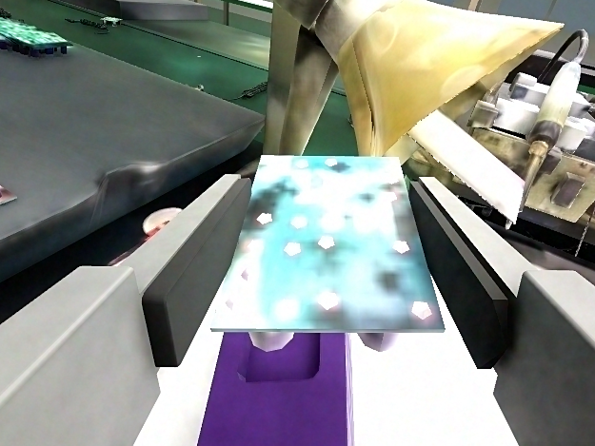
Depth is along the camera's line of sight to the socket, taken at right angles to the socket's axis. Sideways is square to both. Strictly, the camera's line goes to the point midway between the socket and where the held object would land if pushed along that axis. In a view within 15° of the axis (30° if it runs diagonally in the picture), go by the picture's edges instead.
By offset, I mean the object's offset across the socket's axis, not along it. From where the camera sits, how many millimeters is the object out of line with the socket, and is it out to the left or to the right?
22 mm, to the right
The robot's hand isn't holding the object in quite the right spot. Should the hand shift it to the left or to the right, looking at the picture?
It should shift it to the left.
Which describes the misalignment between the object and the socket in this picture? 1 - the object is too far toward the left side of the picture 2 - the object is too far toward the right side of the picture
2
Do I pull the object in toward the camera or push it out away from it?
Push it out away from the camera, 26 mm.
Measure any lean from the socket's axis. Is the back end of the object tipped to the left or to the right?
right
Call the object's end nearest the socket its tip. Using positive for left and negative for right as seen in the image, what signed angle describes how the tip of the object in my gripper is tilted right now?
10°
